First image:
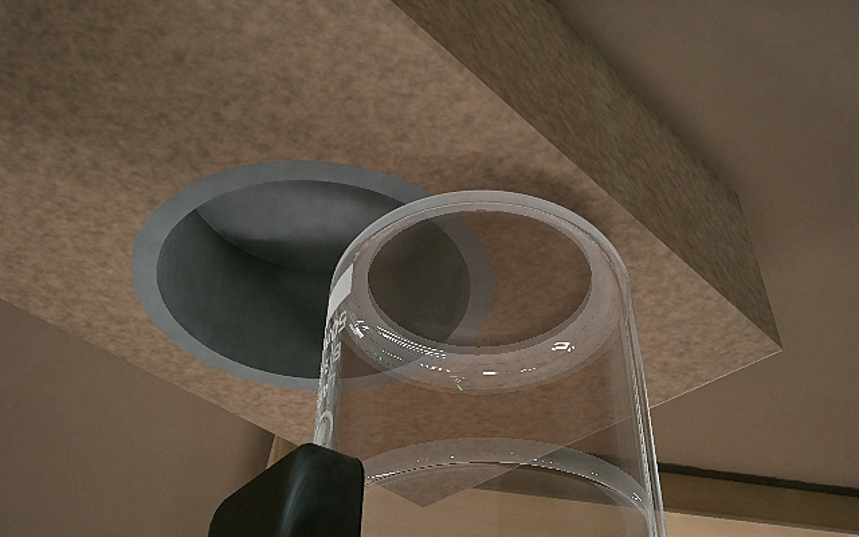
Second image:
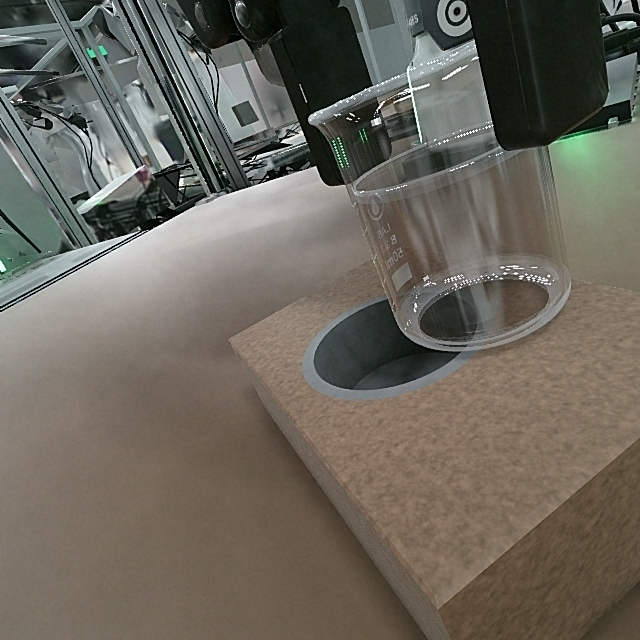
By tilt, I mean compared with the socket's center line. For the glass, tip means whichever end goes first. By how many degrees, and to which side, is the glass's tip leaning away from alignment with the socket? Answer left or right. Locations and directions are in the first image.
2 degrees, right
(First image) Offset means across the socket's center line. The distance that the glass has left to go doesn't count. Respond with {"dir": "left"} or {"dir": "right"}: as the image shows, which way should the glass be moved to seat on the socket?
{"dir": "left"}
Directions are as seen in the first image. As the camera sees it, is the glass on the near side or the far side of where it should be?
the near side
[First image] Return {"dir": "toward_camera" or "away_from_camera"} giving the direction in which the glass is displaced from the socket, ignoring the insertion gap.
{"dir": "toward_camera"}
